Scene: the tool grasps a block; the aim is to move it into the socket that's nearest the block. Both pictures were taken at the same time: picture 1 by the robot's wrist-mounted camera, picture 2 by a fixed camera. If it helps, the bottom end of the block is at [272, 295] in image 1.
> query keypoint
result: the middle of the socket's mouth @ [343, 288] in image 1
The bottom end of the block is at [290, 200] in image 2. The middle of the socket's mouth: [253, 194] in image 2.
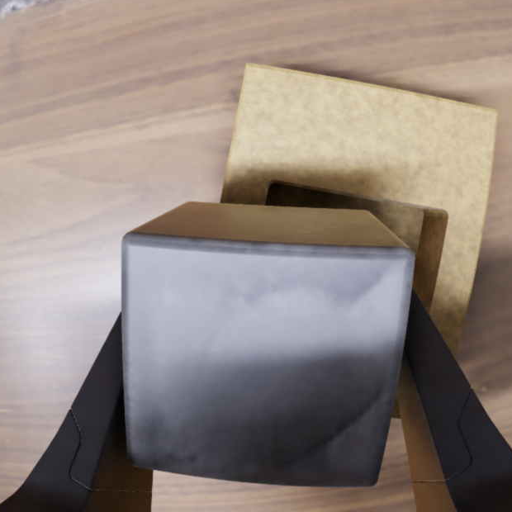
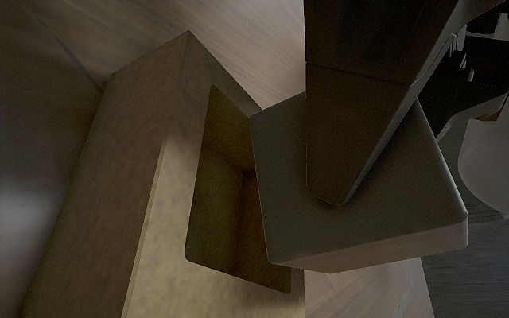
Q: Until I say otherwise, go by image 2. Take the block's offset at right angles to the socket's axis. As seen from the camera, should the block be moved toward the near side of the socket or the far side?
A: near

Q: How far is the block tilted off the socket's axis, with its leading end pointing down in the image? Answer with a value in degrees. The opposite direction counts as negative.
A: 6.0

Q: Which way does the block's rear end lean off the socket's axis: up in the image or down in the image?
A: up

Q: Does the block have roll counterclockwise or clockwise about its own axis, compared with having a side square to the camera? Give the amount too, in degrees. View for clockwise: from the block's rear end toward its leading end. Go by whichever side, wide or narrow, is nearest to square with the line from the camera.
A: clockwise, 20.6°

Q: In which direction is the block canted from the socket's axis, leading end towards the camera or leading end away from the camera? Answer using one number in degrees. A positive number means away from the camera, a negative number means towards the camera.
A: -3.5

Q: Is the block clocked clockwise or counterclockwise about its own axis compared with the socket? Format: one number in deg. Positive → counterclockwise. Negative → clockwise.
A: 7.6

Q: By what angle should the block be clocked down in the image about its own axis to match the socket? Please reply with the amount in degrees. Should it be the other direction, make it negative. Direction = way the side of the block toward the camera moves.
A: -7.6
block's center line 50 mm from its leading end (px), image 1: [259, 373]
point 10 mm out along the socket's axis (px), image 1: [347, 295]
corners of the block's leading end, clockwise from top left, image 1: [184, 200], [370, 209], [353, 379], [181, 367]
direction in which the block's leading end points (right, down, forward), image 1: [0.13, -0.01, 0.99]
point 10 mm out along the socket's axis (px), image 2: [278, 188]
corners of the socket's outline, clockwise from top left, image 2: [211, 81], [290, 160], [291, 295], [182, 259]
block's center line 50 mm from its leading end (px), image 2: [424, 158]
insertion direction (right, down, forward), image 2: [-0.84, 0.23, 0.48]
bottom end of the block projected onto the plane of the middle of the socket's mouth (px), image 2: [281, 201]
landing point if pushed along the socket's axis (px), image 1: [272, 293]

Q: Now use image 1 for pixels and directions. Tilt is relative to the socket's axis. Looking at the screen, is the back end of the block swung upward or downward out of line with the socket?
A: downward
